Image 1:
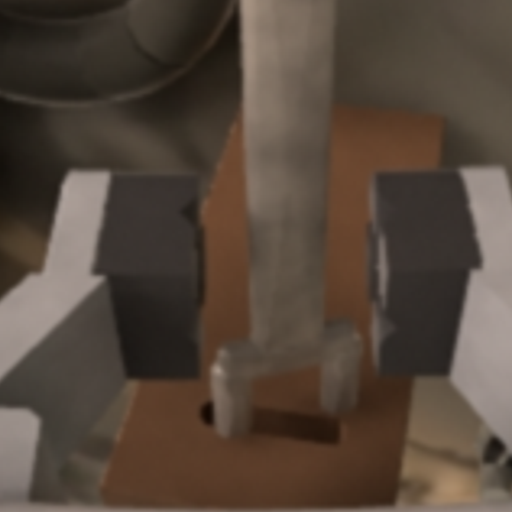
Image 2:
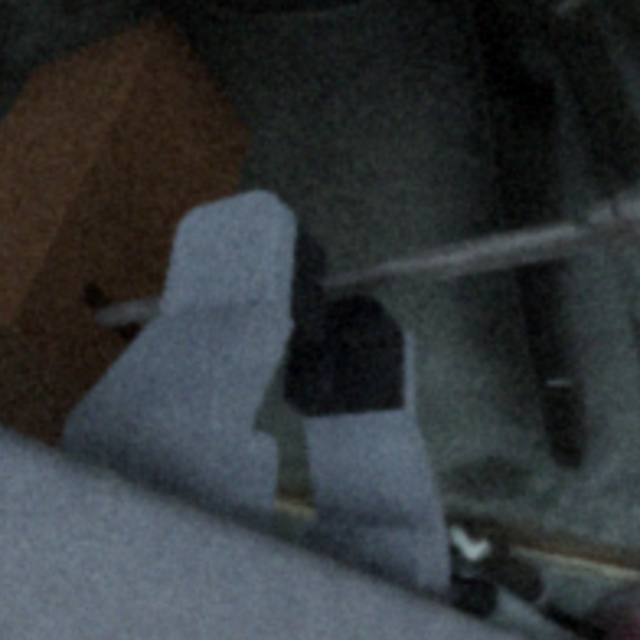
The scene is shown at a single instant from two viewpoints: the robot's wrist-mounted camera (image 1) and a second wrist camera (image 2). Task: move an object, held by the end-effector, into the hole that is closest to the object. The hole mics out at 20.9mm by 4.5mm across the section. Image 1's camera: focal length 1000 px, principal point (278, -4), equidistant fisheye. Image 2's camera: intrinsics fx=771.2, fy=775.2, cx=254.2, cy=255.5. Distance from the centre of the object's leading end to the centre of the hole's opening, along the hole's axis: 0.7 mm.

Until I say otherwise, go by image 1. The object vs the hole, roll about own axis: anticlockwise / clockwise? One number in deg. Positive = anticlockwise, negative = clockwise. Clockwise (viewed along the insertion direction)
27
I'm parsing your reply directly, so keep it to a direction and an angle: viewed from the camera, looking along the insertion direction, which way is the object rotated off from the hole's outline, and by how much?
counterclockwise 27°
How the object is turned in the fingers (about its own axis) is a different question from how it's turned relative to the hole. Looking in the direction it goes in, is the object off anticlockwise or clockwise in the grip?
anticlockwise
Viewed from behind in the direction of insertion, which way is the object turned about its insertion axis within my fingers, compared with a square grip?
Anticlockwise
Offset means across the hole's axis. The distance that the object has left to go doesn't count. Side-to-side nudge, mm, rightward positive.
-2 mm
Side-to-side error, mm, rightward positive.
2 mm
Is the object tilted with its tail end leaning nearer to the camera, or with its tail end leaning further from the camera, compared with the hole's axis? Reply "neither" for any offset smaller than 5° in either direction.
neither
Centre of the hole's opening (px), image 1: (273, 422)
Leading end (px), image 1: (287, 419)
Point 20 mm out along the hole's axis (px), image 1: (270, 336)
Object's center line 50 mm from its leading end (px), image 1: (287, 150)
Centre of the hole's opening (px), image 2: (119, 321)
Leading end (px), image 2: (128, 325)
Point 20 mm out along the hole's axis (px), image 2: (205, 304)
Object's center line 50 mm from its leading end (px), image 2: (375, 276)
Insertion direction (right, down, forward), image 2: [-0.84, 0.19, 0.51]
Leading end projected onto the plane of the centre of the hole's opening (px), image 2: (126, 326)
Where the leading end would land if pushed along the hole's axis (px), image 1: (287, 422)
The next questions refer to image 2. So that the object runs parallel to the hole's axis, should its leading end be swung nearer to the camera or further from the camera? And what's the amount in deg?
Further, 1°
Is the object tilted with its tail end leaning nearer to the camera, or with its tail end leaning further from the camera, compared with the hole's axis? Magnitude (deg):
Further, 1°
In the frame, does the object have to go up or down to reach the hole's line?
It has to go up in the frame.
